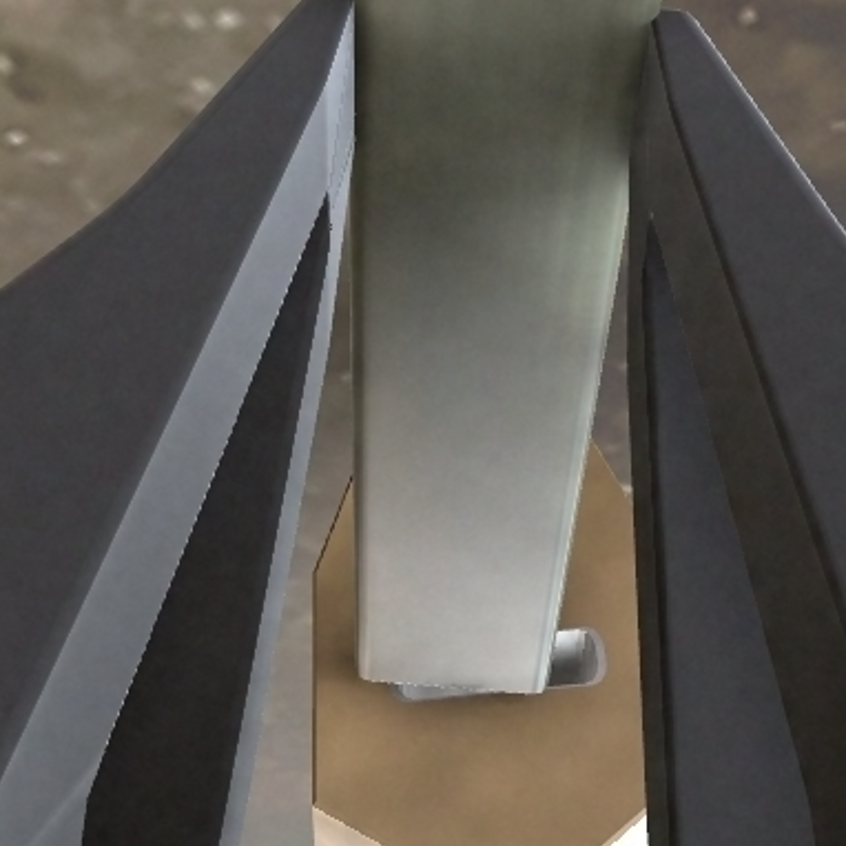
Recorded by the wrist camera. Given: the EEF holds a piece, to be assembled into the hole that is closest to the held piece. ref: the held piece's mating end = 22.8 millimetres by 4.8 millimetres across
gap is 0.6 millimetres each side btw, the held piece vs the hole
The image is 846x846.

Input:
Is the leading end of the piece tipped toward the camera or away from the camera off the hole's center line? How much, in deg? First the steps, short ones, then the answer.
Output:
If it were straight, the piece would be seen about 25° from end-on
It's seen about 21° from end-on
Its back end leans 25 - 21 = 4° toward the camera, so its leading end points away from the camera
=> Away, 4 deg
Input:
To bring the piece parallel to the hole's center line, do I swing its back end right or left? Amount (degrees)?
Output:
Left, 1 deg
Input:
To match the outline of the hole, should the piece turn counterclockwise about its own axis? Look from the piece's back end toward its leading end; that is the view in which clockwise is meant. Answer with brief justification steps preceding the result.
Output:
Across its leading end, its midline runs from (357, 664) to (546, 679)
Matched to the hole, that would run from (356, 680) to (546, 663)
So it's rolled about 9° clockwise
=> Yes
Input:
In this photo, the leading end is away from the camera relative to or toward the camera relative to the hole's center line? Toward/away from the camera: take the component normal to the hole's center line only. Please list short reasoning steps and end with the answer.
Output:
Leading end at (452, 671), hole at (497, 663)
Gap along the axis ≈ 1.3 mm
Pushed straight in, it lands at (451, 677)
Its miss has a component of 17.4 px toward the camera
Scale that way ≈ 8.98 px/mm
Offset = 17.4 / 8.98 = 1.9 mm
=> Toward
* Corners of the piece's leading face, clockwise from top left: (360, 643), (547, 658), (546, 700), (355, 685)
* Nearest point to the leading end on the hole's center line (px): (498, 658)
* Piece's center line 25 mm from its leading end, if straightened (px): (458, 559)
